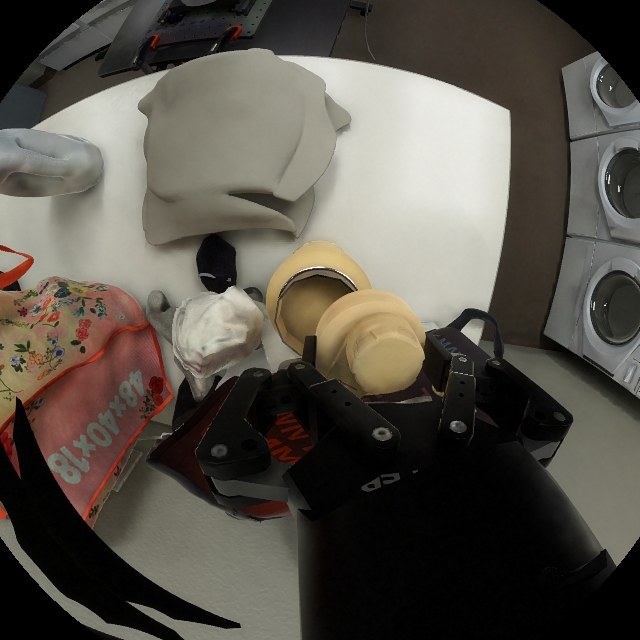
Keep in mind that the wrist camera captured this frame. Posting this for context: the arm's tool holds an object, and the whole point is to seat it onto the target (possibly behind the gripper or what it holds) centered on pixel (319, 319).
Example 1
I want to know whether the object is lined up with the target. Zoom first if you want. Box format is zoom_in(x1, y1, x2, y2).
zoom_in(170, 120, 490, 440)
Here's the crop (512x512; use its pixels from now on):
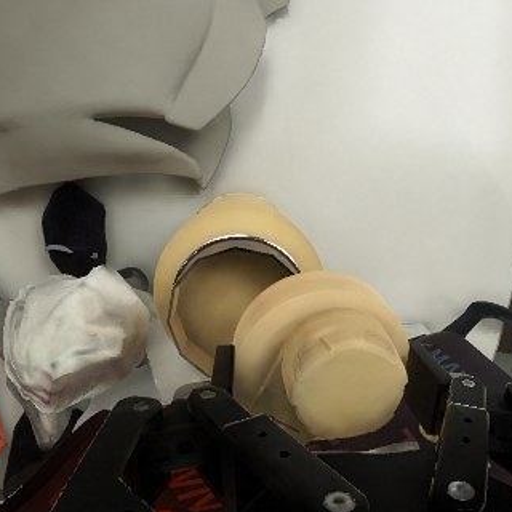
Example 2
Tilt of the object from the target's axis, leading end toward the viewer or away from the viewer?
toward
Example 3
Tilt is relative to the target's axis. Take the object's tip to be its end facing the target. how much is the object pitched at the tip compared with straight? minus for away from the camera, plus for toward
+9°
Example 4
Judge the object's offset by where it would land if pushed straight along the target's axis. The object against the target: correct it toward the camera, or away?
toward the camera
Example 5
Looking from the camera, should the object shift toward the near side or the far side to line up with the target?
Near side
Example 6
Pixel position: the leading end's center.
[315, 347]
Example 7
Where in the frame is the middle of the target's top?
[239, 319]
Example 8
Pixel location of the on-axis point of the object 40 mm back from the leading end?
[335, 408]
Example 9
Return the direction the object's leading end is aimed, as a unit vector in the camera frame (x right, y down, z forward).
[-0.02, -0.46, 0.89]
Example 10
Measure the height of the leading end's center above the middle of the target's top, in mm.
11.2 mm
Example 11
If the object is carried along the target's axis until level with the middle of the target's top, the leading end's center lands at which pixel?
[311, 337]
